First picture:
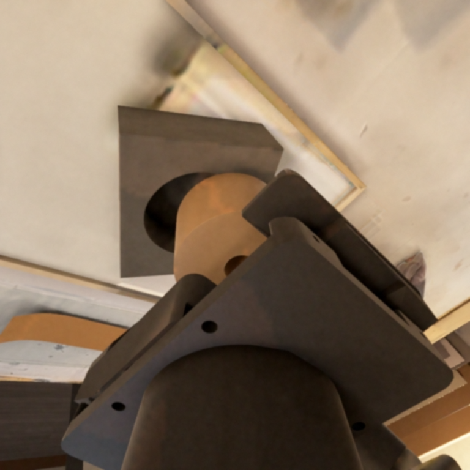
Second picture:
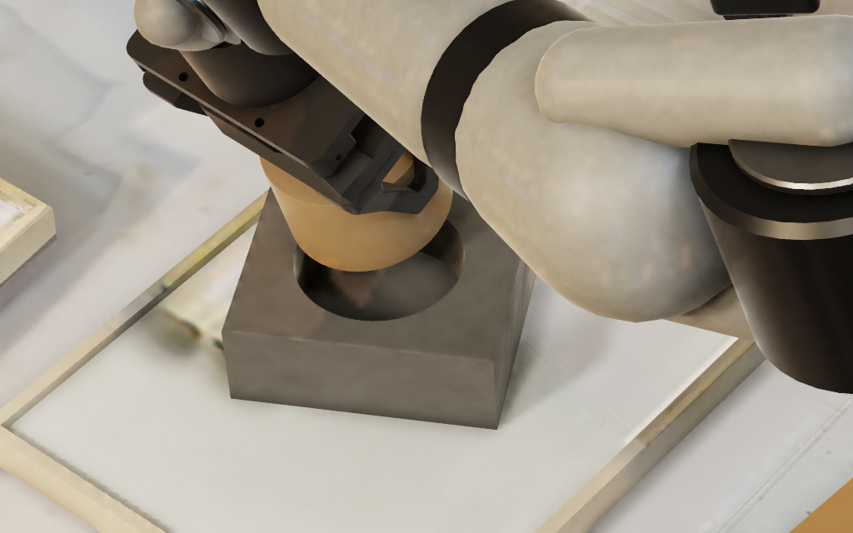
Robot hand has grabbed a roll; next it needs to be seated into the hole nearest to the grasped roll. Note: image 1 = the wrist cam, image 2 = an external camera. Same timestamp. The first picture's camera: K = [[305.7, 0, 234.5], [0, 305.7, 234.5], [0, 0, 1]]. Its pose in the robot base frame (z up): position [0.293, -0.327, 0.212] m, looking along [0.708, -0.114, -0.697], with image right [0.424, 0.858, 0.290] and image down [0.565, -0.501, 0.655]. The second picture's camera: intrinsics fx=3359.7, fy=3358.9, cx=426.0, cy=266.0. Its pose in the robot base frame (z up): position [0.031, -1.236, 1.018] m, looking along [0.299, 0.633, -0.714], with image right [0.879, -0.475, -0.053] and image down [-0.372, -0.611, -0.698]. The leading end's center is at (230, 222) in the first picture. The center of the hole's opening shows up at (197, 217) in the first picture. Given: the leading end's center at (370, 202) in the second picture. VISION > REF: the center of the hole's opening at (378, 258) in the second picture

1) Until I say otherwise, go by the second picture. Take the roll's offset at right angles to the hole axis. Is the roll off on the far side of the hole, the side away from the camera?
Yes

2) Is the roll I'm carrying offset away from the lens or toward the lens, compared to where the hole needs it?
It's offset away from the lens.

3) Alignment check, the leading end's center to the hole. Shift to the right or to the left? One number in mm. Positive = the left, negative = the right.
-1.2

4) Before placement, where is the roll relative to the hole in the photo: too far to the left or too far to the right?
It's too far to the left.

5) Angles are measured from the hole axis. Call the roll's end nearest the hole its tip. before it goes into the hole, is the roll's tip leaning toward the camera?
no
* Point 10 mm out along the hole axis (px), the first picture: (200, 227)
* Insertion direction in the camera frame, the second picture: [0.05, 0.70, 0.71]
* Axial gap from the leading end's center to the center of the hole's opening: 13.2 mm
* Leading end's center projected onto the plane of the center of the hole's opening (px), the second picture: (372, 225)
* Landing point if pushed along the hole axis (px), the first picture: (224, 210)
